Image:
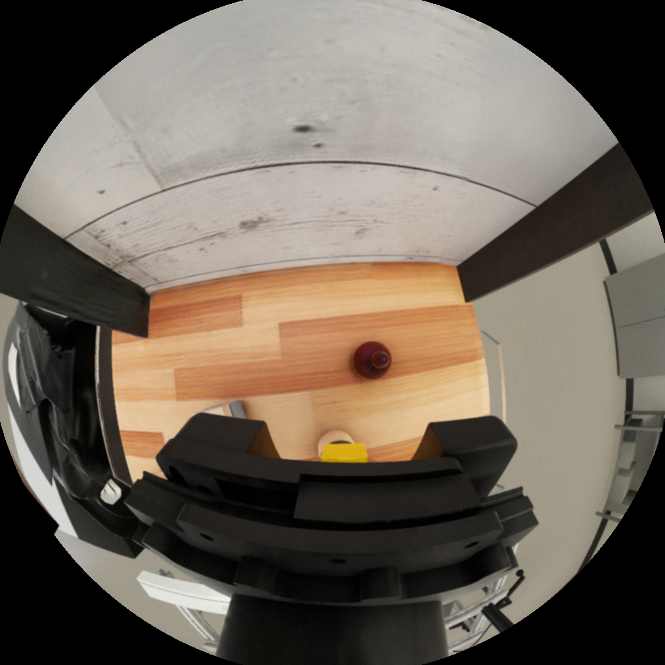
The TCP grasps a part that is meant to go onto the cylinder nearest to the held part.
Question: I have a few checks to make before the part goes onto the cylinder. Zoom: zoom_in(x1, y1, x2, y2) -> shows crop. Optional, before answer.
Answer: zoom_in(300, 420, 400, 520)
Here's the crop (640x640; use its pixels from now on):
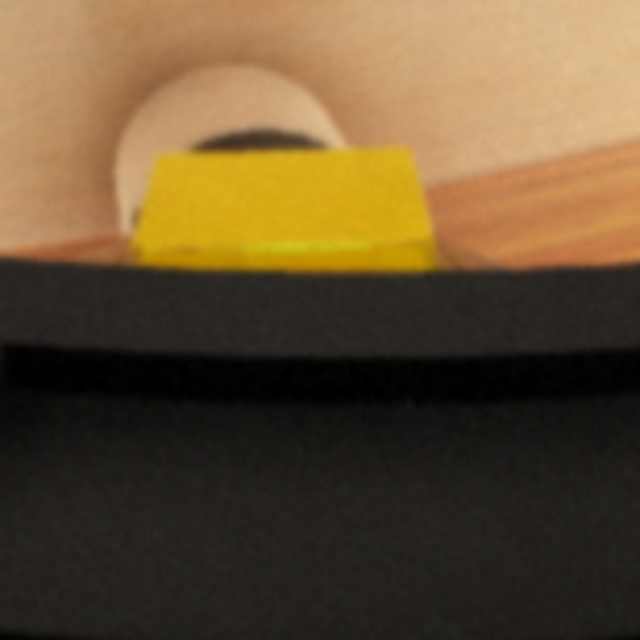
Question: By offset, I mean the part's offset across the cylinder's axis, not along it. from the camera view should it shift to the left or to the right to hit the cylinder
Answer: to the left
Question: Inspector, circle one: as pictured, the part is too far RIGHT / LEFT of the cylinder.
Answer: Right
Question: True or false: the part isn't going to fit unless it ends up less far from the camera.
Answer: True
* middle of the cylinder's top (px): (257, 245)
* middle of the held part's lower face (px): (286, 268)
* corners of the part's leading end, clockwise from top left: (154, 151), (412, 144), (413, 374), (164, 380)
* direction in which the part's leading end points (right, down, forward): [0.05, 0.15, 0.99]
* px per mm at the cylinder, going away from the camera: 7.6
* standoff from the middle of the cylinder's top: 7 mm
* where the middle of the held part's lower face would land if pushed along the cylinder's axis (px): (277, 245)
